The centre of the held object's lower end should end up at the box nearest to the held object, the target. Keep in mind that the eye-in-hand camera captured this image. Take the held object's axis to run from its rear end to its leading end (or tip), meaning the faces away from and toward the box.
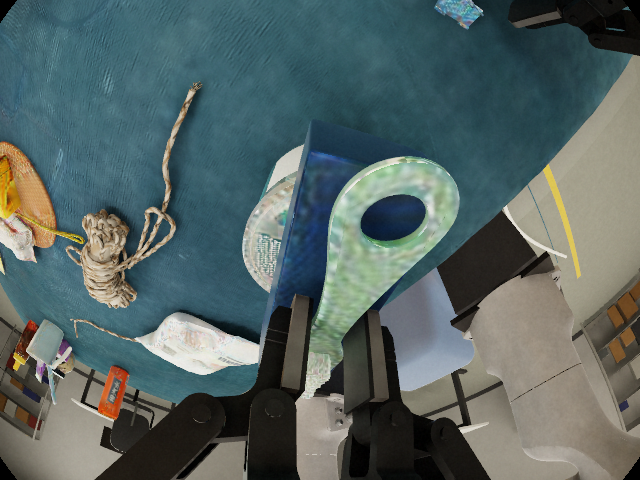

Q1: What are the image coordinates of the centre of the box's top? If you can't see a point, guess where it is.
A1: (325, 315)
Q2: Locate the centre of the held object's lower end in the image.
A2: (323, 328)
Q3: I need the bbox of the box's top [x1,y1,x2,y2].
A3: [258, 146, 461, 375]
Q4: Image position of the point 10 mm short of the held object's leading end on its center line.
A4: (322, 350)
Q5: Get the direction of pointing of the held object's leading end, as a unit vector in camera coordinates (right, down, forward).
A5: [0.02, -0.71, 0.70]
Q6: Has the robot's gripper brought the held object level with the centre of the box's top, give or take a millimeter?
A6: No
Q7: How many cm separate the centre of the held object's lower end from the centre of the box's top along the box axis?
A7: 1.35 cm
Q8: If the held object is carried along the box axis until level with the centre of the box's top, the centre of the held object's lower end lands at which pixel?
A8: (322, 302)
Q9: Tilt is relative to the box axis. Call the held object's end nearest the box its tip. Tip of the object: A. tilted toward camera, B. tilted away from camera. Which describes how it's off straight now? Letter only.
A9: A
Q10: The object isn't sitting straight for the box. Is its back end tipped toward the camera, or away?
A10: Away
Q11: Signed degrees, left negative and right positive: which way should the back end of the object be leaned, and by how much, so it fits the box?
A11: +3°
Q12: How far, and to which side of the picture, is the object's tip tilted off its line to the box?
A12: 3° to the right
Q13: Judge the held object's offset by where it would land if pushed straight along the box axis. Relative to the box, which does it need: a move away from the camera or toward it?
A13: away
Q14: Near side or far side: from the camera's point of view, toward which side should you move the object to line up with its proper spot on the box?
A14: Far side
